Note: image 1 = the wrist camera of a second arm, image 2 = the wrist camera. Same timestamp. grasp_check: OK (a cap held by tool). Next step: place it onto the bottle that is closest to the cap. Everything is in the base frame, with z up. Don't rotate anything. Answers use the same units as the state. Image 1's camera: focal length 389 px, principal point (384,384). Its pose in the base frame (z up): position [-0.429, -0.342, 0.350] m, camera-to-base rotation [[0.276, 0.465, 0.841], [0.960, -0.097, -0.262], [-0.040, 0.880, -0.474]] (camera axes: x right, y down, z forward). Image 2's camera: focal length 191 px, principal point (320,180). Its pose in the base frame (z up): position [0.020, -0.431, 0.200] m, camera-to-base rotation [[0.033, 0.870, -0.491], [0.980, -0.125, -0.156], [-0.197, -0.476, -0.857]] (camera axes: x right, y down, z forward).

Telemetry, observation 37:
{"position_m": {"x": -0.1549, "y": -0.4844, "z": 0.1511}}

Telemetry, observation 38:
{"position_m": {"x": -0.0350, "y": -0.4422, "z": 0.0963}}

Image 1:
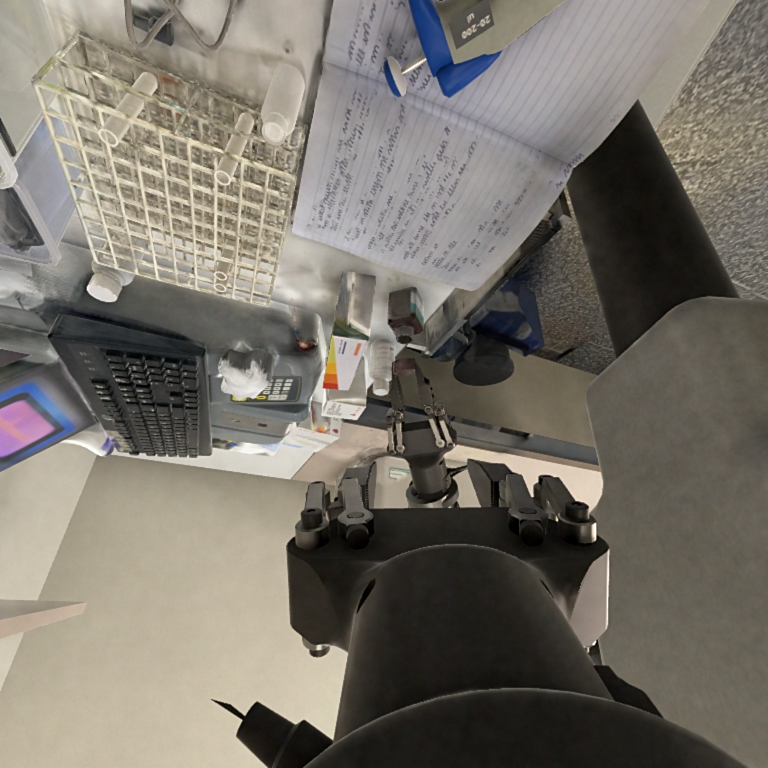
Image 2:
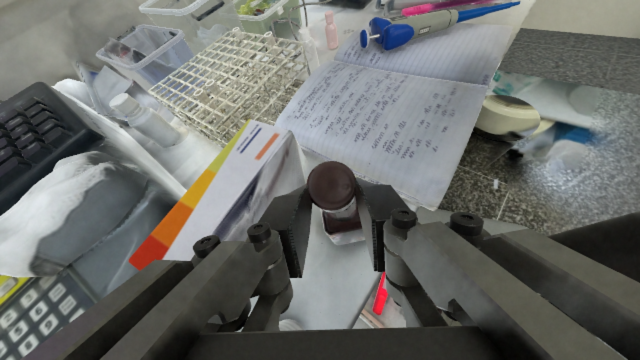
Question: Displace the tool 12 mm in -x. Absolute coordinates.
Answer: {"x": -0.0470, "y": -0.4422, "z": 0.0963}

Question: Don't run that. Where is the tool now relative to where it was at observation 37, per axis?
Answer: {"x": 0.1199, "y": 0.0422, "z": -0.0548}
